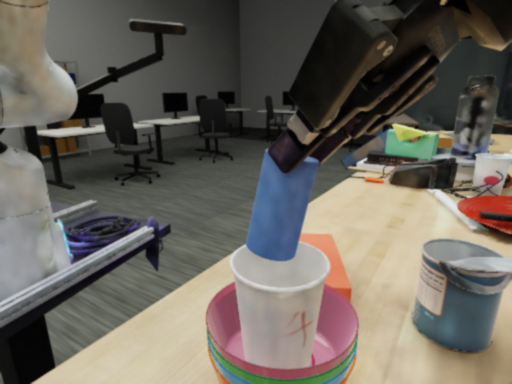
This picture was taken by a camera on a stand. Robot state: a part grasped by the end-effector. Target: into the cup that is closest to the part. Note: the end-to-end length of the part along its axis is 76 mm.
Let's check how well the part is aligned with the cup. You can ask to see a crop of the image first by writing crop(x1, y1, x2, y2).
crop(160, 140, 340, 320)
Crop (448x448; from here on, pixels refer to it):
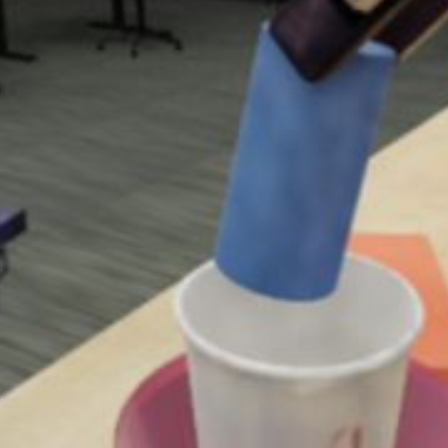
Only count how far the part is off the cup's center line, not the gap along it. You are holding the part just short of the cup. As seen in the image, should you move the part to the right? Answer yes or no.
Yes
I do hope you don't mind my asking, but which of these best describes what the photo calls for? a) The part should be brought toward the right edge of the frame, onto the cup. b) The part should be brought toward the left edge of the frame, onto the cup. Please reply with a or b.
a
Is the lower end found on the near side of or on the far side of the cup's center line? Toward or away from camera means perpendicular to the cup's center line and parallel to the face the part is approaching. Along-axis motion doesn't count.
far side
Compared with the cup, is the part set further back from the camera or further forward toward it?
Further back
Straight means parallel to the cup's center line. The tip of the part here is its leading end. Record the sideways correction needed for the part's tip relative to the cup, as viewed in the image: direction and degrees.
Right, 12°
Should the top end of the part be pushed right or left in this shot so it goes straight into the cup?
Left.
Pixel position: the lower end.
(275, 270)
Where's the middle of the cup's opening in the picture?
(297, 299)
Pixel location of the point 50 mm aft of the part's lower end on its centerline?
(312, 120)
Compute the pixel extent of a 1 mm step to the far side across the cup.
1.5
